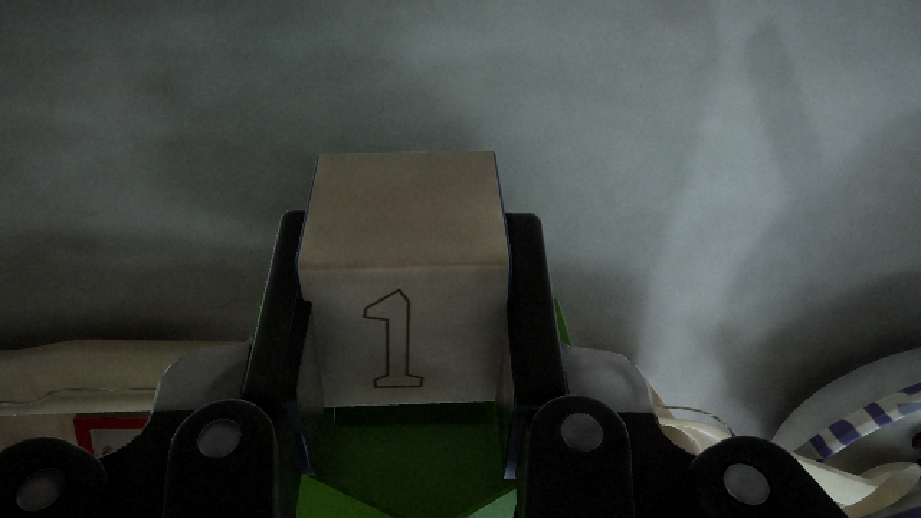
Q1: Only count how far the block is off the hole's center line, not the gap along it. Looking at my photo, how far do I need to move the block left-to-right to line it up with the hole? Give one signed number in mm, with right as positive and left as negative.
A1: +1.6 mm
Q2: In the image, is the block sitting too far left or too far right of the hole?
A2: Left
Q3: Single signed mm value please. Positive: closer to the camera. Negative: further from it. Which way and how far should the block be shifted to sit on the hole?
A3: -4.8
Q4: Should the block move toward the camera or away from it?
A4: away
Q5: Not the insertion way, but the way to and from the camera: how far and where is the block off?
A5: 4.8 mm too close to the camera
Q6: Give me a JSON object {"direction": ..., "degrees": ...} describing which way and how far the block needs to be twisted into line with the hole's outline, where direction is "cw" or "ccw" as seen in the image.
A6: {"direction": "ccw", "degrees": 3}
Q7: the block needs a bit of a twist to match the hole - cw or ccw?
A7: ccw
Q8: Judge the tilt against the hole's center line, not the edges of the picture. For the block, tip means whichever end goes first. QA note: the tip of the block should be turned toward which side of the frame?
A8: Left
